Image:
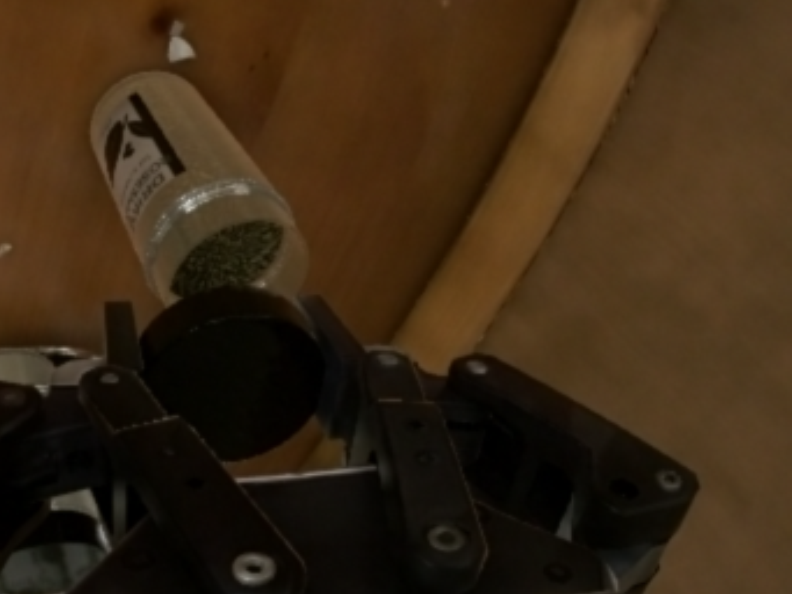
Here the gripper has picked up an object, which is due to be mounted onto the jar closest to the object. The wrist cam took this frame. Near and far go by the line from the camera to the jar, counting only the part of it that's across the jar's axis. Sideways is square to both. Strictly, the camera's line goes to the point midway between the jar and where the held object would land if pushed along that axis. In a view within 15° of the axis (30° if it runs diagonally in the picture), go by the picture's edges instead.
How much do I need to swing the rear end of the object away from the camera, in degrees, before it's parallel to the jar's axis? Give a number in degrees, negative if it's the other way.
12
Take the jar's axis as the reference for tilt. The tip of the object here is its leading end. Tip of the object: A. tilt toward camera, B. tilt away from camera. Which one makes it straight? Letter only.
A
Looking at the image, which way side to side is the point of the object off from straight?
Right
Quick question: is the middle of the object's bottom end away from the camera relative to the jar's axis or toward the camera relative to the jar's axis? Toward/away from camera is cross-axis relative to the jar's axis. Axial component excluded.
away
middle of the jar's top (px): (239, 281)
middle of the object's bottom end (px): (223, 363)
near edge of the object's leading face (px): (187, 295)
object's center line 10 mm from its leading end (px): (231, 390)
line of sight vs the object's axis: 40°
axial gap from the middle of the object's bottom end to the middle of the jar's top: 18.0 mm
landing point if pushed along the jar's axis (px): (199, 313)
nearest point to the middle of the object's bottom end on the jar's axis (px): (266, 329)
